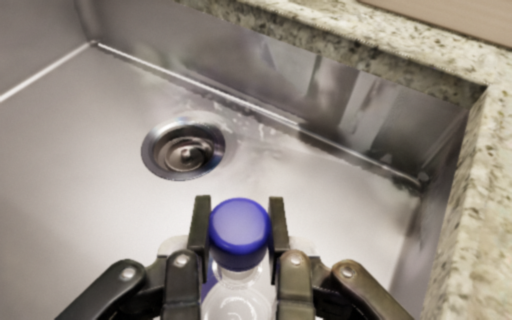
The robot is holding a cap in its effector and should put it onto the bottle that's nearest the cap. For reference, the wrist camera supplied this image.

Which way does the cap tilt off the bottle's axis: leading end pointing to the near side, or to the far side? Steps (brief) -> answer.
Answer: Leading end at (238, 243)
20 mm back along its center line: (239, 223)
If it were straight, that would be at (238, 226)
The difference has a component of 2.3 px to the far side
At about 1.97 px/mm, that's 2.3 / 1.97 = 1.2 mm
Its back end leans asin(1.2 / 20) = 3° that way, so its leading end points to the near side
=> near side
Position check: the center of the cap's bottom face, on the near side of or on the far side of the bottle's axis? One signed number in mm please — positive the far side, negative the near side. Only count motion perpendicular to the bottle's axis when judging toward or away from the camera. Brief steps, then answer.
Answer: Leading end at (238, 243), bottle at (238, 250)
Gap along the axis ≈ 17.0 mm
Pushed straight on, it lands at (238, 256)
Its miss has a component of 5.2 px to the near side
Scale that way ≈ 1.74 px/mm
Offset = 5.2 / 1.74 = 3.0 mm
=> -3.0
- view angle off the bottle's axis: 22°
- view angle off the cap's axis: 26°
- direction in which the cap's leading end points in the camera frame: [-0.06, 0.65, 0.76]
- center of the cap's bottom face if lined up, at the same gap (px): (238, 238)
